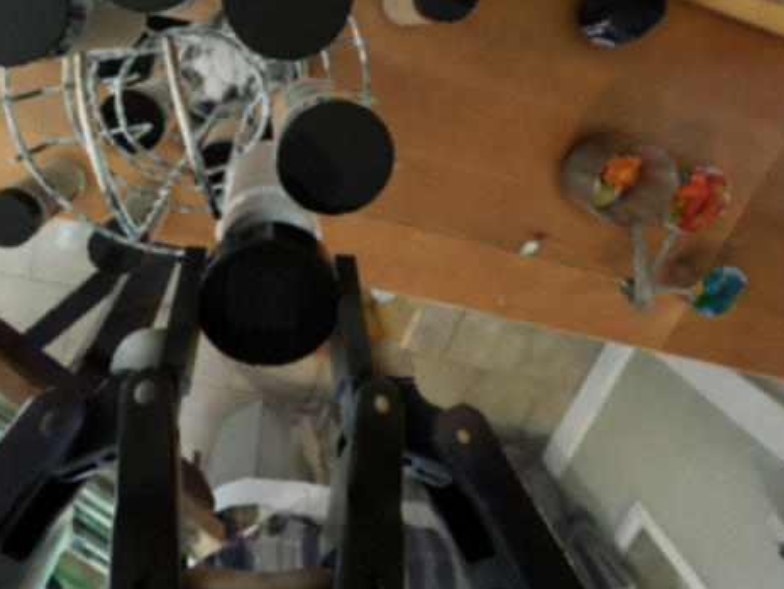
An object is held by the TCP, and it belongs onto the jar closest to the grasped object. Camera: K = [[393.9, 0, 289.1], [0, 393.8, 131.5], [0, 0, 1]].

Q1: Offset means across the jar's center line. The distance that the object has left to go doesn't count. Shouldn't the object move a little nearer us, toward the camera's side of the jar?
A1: No
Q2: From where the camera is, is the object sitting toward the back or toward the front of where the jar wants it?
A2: front
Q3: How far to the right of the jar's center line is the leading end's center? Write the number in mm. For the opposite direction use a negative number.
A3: -0.1
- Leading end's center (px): (269, 282)
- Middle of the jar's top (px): (269, 252)
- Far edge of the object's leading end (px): (270, 339)
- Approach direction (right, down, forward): [-0.06, -0.24, 0.97]
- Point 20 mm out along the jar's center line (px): (269, 285)
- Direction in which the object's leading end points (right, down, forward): [-0.05, -0.22, 0.97]
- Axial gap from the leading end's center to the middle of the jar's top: 20.9 mm
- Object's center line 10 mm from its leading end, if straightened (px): (269, 302)
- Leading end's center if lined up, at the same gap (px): (269, 286)
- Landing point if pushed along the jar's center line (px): (268, 248)
